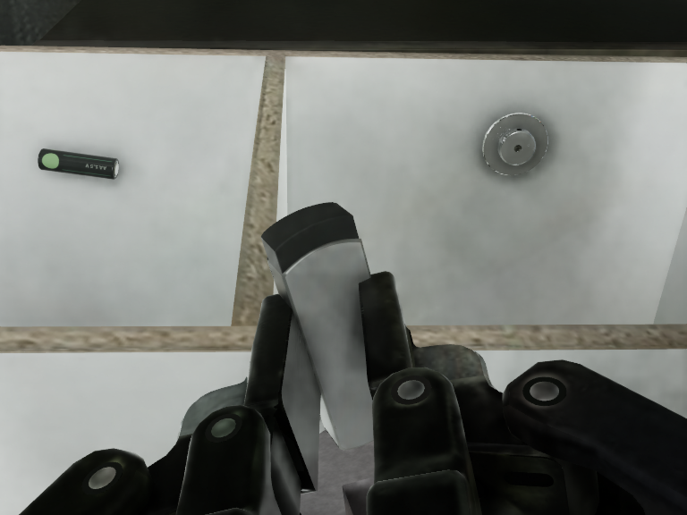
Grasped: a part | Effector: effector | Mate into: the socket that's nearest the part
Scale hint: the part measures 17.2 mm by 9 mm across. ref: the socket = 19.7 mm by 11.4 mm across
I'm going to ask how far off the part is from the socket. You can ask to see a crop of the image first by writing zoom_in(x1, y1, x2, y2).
zoom_in(150, 135, 530, 515)
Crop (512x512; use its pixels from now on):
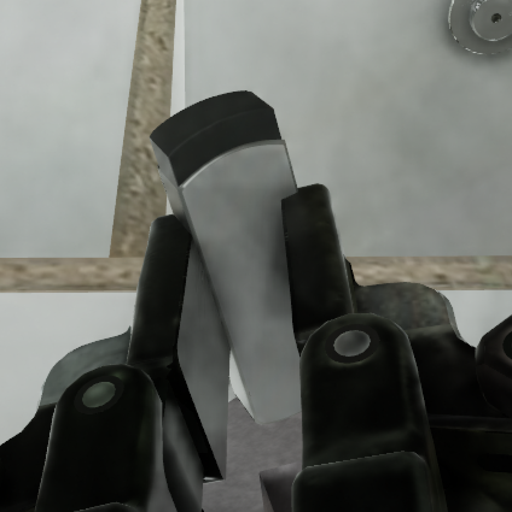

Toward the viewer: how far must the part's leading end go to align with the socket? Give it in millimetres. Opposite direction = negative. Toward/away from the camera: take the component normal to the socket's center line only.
-4

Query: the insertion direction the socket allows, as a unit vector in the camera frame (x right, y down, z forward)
[0.25, 0.83, 0.51]

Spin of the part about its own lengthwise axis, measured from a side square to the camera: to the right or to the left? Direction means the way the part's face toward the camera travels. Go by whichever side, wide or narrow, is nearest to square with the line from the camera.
right

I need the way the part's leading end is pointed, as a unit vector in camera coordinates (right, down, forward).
[0.24, 0.84, 0.50]

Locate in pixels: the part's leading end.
x=294, y=395

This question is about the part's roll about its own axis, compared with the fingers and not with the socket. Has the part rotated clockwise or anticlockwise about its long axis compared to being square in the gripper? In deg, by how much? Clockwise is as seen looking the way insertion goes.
24.5 deg anticlockwise

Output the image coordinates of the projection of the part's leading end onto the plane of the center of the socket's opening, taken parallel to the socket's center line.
x=327, y=497

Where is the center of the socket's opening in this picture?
x=313, y=481

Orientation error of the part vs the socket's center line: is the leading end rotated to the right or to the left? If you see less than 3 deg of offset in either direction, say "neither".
neither

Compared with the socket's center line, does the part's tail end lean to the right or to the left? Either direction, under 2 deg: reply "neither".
neither

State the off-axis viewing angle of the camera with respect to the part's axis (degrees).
47.5

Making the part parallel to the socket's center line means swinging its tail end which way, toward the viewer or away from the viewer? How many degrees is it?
0.6 deg toward

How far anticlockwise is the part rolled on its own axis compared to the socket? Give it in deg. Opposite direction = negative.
19.6

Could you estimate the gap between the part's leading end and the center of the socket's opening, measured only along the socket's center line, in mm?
26

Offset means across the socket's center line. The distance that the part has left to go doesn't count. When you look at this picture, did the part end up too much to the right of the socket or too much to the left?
right

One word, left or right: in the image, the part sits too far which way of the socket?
right

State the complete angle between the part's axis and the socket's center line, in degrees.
1.1
